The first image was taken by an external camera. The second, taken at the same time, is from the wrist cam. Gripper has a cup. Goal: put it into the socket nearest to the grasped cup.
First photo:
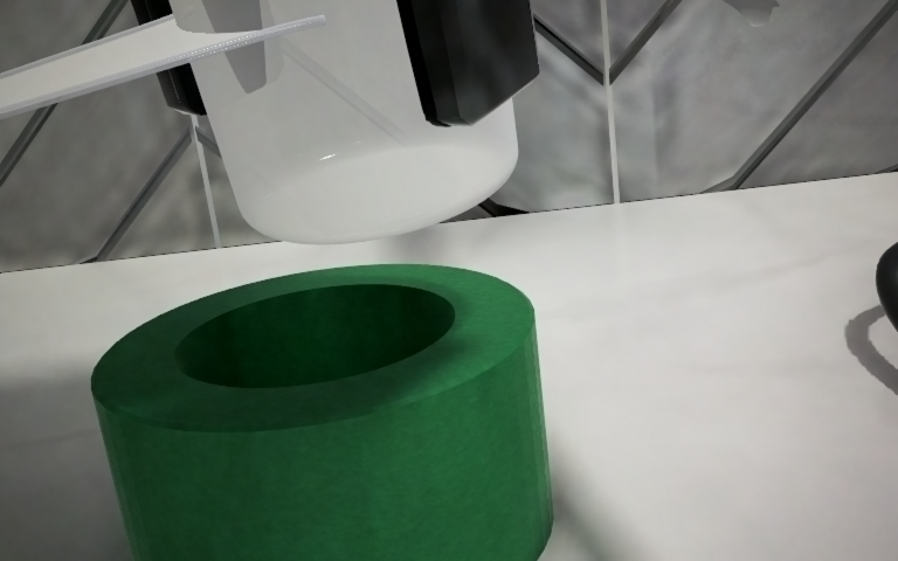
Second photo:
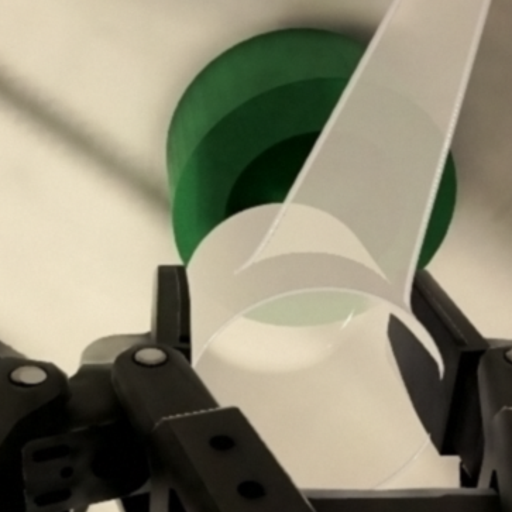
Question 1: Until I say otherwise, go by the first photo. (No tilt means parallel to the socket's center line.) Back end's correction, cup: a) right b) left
a
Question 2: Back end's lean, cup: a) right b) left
b
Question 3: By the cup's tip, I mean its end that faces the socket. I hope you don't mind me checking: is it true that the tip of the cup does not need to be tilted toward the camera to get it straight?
No
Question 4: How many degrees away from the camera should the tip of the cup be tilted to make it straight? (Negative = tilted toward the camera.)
-8°
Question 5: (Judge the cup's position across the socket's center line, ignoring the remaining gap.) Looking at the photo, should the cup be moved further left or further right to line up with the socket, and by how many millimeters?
Further left, 14 mm
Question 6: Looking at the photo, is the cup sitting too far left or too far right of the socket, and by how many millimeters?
Too far right, 14 mm
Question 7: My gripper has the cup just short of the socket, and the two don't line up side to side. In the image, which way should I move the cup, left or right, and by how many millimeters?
Left, 14 mm
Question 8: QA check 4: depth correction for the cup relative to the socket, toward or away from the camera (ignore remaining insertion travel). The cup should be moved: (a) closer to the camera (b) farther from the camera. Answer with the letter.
b
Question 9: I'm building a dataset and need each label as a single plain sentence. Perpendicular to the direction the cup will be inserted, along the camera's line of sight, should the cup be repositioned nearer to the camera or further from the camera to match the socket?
It should be repositioned further from the camera.
